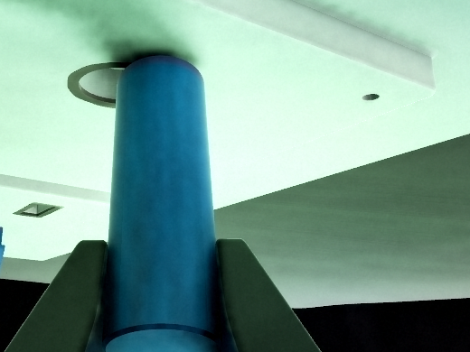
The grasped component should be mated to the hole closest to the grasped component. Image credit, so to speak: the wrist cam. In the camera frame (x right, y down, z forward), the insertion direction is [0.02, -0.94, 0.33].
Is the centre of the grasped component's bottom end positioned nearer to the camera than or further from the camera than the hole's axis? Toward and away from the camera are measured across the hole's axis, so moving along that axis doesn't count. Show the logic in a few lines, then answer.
Leading end at (160, 85), hole at (121, 87)
Gap along the axis ≈ 3.8 mm
Pushed straight in, it lands at (160, 67)
Its miss has a component of 21.0 px nearer to the camera
Scale that way ≈ 2.24 px/mm
Offset = 21.0 / 2.24 = 9.4 mm
=> Nearer
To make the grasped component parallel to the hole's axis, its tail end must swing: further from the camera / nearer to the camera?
Further
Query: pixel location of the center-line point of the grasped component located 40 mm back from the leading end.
(162, 286)
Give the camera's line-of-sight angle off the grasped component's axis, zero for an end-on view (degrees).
45°
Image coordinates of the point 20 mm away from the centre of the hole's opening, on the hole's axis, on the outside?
(117, 183)
